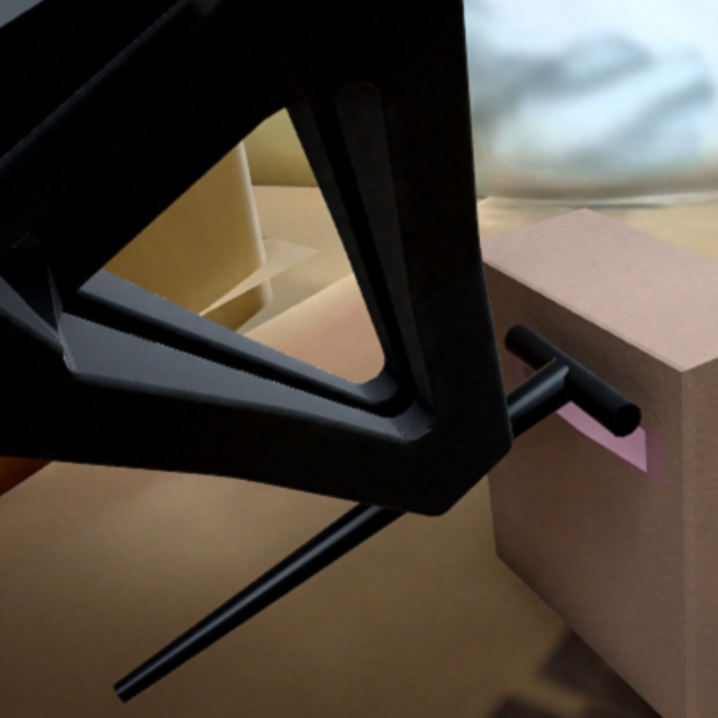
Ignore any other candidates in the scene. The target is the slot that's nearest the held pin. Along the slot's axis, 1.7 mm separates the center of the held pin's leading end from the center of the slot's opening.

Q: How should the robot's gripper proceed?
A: Swing the held pin's tail end 14 degrees up in the image and 14 degrees towards the camera, pivoting on its leading end. Move the held pin 5 mm down in the image and 8 mm away from the camera. Then push it straight in.
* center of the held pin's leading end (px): [581, 366]
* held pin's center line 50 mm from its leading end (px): [273, 585]
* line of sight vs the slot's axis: 62 degrees
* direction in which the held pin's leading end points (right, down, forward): [0.81, -0.55, 0.20]
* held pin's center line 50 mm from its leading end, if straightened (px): [234, 500]
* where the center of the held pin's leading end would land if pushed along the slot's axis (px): [591, 363]
